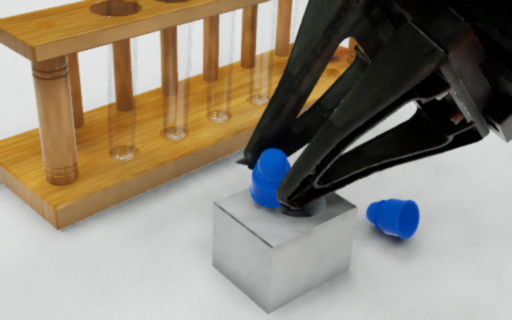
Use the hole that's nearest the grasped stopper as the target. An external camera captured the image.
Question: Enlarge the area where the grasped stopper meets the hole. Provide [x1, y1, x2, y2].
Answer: [200, 120, 360, 280]
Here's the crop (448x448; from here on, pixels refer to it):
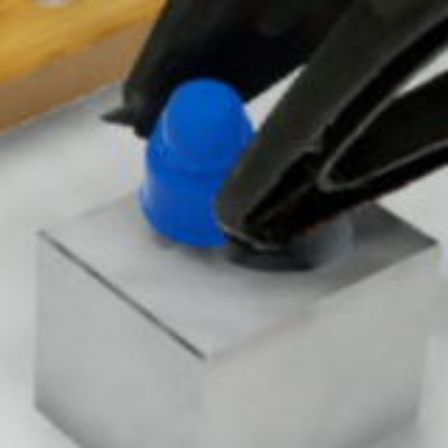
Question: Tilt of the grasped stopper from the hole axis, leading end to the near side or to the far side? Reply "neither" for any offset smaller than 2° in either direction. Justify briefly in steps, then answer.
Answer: If it were straight, the grasped stopper would be seen about 57° from end-on
It's seen about 39° from end-on
Its back end leans 57 - 39 = 18° to the near side, so its leading end points to the far side
=> far side
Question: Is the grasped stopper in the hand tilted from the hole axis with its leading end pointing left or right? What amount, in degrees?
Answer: 0°
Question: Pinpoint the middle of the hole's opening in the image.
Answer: (274, 227)
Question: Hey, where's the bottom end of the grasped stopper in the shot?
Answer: (201, 198)
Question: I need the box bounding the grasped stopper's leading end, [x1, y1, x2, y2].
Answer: [140, 152, 261, 247]
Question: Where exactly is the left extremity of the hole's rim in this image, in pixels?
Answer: (196, 221)
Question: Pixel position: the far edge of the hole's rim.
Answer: (276, 185)
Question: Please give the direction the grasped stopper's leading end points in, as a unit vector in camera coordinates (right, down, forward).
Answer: [-0.01, 0.66, 0.75]
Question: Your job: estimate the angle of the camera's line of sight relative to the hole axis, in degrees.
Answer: 56
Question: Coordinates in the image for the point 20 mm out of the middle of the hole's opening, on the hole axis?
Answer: (285, 100)
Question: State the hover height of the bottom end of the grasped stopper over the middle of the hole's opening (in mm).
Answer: 4.0
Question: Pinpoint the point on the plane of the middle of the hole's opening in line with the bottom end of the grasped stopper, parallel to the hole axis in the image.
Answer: (199, 223)
